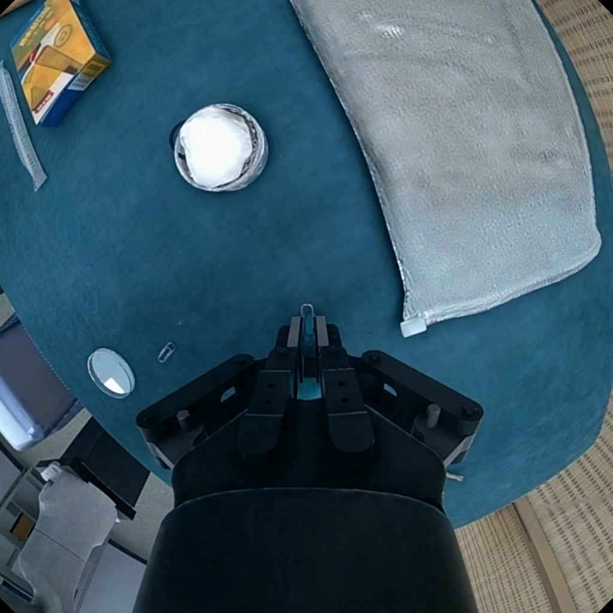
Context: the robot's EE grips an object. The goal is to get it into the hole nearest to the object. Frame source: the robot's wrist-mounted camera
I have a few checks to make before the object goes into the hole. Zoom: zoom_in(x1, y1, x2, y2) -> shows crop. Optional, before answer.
zoom_in(260, 290, 360, 390)
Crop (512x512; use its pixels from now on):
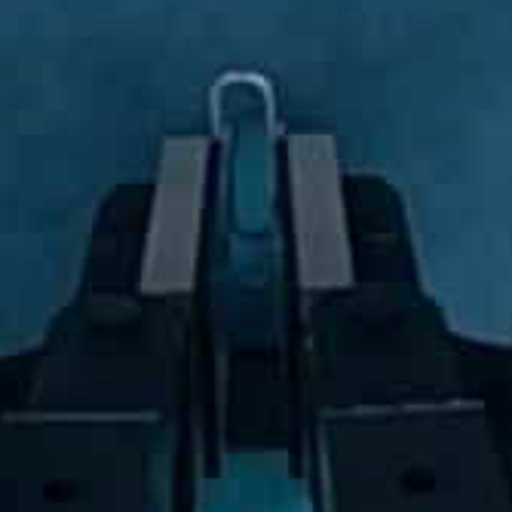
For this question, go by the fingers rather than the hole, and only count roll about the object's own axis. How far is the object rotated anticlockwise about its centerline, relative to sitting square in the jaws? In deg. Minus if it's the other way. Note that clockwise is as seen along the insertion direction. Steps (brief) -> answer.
Across its leading end, its midline runs from x=229, y=291 to x=283, y=290
Square in the fingers, that would run from x=229, y=292 to x=283, y=290
So it's rolled about 1° clockwise
Final answer: -1
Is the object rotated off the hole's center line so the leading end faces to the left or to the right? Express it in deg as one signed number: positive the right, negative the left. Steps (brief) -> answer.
Leading end at x=256, y=291
20 mm back along its center line: x=248, y=140
If it were straight, that would be at x=261, y=140
The difference has a component of 12.7 px to the left
At about 8.68 px/mm, that's 12.7 / 8.68 = 1.5 mm
Its back end leans asin(1.5 / 20) = 4° that way, so its leading end points to the right
Final answer: 4
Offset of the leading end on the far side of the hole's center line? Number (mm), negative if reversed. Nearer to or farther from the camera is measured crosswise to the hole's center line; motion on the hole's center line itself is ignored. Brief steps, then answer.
Leading end at x=256, y=291, hole at x=259, y=356
Gap along the axis ≈ 2.9 mm
Pushed straight in, it lands at x=255, y=311
Its miss has a component of 44.5 px further from the camera
Scale that way ≈ 4.41 px/mm
Offset = 44.5 / 4.41 = 10.1 mm
Final answer: 10.1
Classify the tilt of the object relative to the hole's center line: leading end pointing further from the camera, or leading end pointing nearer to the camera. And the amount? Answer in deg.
0 degrees
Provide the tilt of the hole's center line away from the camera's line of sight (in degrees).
57
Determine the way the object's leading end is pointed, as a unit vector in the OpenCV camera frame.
[0.05, 0.93, 0.37]
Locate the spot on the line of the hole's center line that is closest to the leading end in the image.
x=260, y=335
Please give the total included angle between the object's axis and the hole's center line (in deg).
4
